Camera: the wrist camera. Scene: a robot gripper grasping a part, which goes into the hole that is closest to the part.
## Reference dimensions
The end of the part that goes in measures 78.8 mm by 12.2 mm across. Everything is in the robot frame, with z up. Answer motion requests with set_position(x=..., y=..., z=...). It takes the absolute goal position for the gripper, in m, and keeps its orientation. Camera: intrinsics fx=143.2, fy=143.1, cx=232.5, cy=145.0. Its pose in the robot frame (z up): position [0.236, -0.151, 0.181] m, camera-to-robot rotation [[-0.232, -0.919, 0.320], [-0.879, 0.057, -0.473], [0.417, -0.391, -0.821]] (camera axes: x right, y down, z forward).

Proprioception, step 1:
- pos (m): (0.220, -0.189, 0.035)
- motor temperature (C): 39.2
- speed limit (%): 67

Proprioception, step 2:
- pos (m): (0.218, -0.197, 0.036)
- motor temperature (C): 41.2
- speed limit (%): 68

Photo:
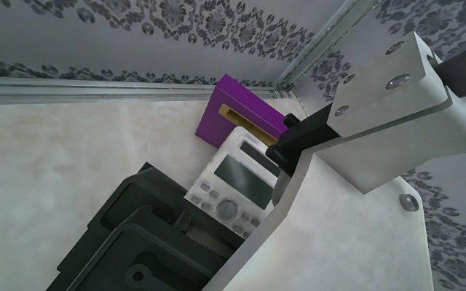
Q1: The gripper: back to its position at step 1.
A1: set_position(x=0.220, y=-0.189, z=0.035)
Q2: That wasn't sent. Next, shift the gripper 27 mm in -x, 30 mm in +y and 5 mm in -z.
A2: set_position(x=0.191, y=-0.167, z=0.031)
